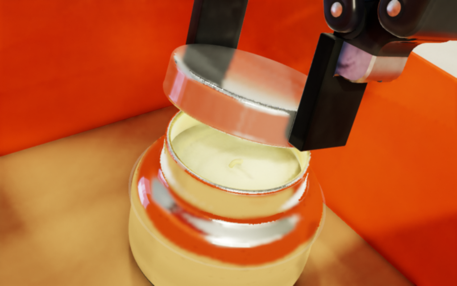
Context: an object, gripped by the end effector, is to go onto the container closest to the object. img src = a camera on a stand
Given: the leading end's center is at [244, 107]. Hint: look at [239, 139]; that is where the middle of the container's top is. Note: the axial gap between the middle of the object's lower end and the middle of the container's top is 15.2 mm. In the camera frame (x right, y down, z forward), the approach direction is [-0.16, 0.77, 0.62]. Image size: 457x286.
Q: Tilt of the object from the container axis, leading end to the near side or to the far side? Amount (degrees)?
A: near side, 15.4°
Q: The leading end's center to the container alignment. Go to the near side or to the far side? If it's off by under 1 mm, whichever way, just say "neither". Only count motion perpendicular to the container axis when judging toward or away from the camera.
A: neither
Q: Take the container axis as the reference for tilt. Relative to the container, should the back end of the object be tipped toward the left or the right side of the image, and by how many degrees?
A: Toward the left side, 5.8 degrees
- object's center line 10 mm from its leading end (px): [253, 83]
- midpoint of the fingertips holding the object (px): [249, 111]
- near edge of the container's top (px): [228, 190]
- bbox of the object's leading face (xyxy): [162, 73, 325, 149]
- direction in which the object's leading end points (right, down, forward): [-0.29, 0.87, 0.39]
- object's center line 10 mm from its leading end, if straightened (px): [249, 85]
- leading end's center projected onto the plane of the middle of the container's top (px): [238, 138]
